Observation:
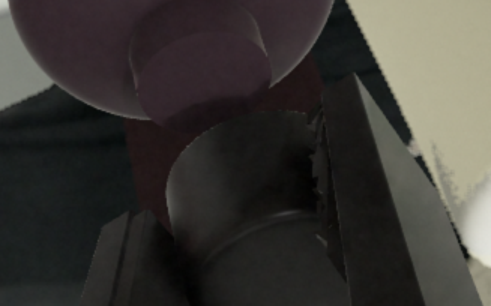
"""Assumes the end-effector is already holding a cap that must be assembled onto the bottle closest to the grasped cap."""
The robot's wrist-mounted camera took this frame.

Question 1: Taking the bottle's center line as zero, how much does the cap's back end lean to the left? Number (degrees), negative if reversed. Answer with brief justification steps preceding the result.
Leading end at [260, 180]
20 mm back along its center line: [284, 265]
If it were straight, that would be at [286, 268]
The difference has a component of 1.3 px to the left
At about 6.05 px/mm, that's 1.3 / 6.05 = 0.2 mm
Its back end leans asin(0.2 / 20) = 1° that way, so its leading end points to the right
Final answer: +1
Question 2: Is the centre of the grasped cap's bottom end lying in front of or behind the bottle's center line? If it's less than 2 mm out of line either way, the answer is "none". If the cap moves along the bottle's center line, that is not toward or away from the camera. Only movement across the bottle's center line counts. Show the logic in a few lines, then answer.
Leading end at [260, 180], bottle at [205, 85]
Gap along the axis ≈ 23.0 mm
Pushed straight on, it lands at [234, 95]
Its miss has a component of 17.4 px away from the viewer
Scale that way ≈ 3.77 px/mm
Offset = 17.4 / 3.77 = 4.6 mm
Final answer: Behind
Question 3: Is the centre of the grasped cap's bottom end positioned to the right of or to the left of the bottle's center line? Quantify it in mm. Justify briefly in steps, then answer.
Leading end at [260, 180], bottle at [205, 85]
Gap along the axis ≈ 23.0 mm
Pushed straight on, it lands at [234, 95]
Its miss has a component of 25.0 px to the right
Scale that way ≈ 5.21 px/mm
Offset = 25.0 / 5.21 = 4.8 mm
Final answer: Right, 4.8 mm
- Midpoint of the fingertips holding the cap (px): [271, 214]
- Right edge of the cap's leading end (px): [351, 155]
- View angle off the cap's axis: 47°
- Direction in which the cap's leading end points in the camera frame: [-0.22, -0.68, 0.70]
